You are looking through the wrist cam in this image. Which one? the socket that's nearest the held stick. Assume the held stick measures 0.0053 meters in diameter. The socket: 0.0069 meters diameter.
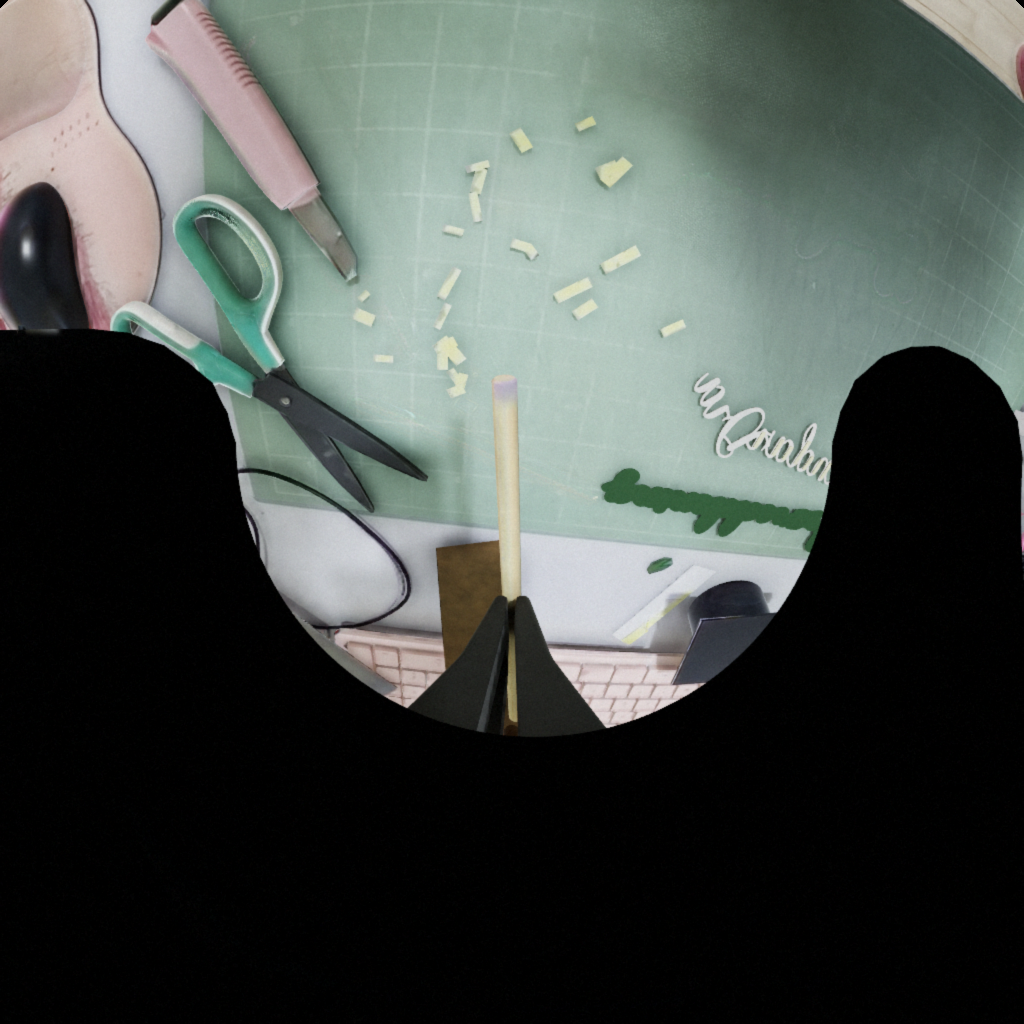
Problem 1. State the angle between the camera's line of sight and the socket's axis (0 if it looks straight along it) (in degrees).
23 degrees
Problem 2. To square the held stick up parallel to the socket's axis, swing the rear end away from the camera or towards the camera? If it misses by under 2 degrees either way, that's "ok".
Towards
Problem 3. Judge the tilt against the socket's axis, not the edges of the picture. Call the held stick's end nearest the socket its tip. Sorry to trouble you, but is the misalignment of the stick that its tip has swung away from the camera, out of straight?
No
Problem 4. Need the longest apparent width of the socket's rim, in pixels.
17 px
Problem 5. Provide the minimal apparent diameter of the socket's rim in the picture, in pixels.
15 px
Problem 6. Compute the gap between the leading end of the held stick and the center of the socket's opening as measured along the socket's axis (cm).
2.0 cm
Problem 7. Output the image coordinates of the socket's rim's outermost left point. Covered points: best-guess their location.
(503, 732)
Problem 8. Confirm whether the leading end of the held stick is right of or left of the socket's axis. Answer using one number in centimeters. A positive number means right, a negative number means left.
0.2
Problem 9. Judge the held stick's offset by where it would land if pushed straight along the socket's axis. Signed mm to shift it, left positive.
2 mm
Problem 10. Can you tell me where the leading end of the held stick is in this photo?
(516, 716)
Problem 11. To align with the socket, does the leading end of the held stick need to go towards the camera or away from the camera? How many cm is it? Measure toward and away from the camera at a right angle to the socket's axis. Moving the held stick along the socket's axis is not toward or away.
Away, 0.2 cm
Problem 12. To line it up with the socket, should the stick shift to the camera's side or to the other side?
the other side
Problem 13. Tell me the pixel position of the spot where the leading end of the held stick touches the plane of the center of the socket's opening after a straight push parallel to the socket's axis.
(517, 736)
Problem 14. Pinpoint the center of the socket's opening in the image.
(511, 732)
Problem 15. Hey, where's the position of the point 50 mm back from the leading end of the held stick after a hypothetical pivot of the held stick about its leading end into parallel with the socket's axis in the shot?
(513, 645)
